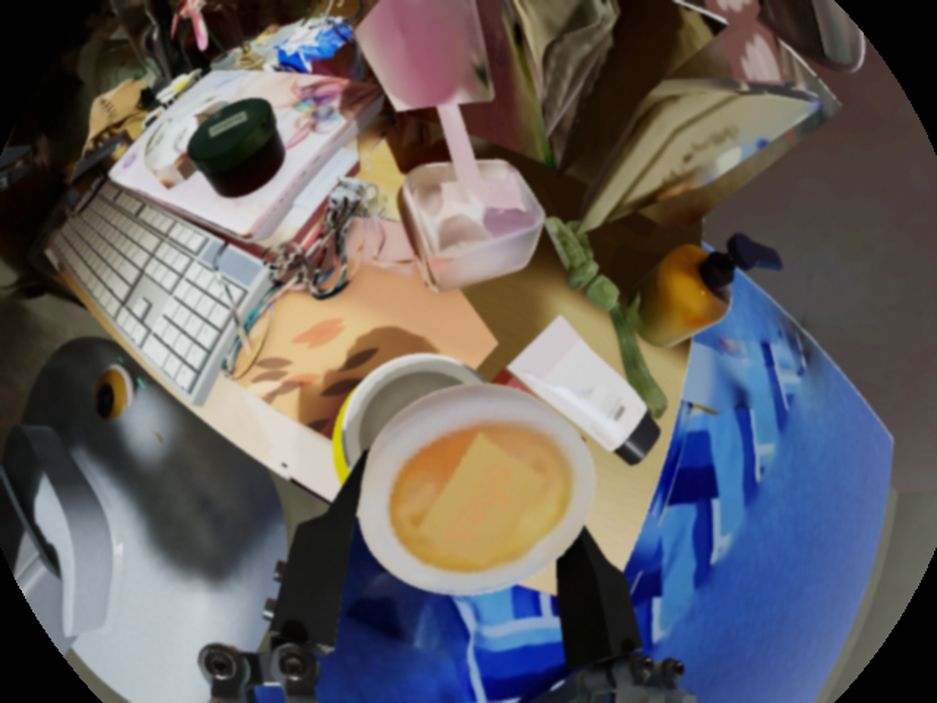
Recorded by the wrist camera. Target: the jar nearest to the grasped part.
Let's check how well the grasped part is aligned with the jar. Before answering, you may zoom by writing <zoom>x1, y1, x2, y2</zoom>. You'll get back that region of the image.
<zoom>250, 220, 730, 700</zoom>
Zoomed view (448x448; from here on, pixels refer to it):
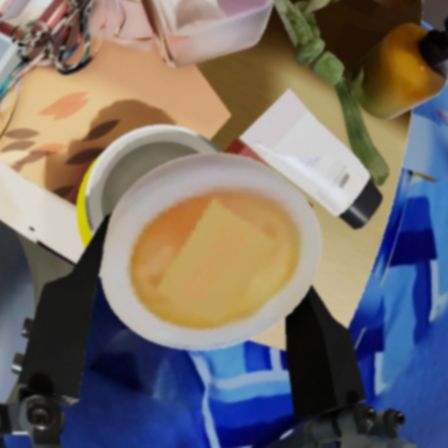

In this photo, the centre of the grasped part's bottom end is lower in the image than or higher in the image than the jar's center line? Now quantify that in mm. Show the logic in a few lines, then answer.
Lower end at (208, 250), jar at (162, 202)
Gap along the axis ≈ 16.0 mm
Pushed straight on, it lands at (204, 245)
Its miss has a component of 43.5 px down in the image
Scale that way ≈ 2.57 px/mm
Offset = 43.5 / 2.57 = 16.9 mm
Answer: lower, 16.9 mm

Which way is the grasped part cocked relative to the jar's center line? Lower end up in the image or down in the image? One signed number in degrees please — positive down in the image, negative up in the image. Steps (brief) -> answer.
Lower end at (208, 250)
10 mm back along its center line: (215, 266)
If it were straight, that would be at (212, 253)
The difference has a component of 13.5 px down in the image
At about 3.13 px/mm, that's 13.5 / 3.13 = 4.3 mm
Its upper end leans asin(4.3 / 10) = 25° that way, so its lower end points up in the image
Answer: -25
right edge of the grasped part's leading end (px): (301, 240)
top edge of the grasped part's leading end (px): (219, 152)
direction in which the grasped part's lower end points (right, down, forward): [-0.18, -0.17, 0.97]
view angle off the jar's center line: 3 degrees
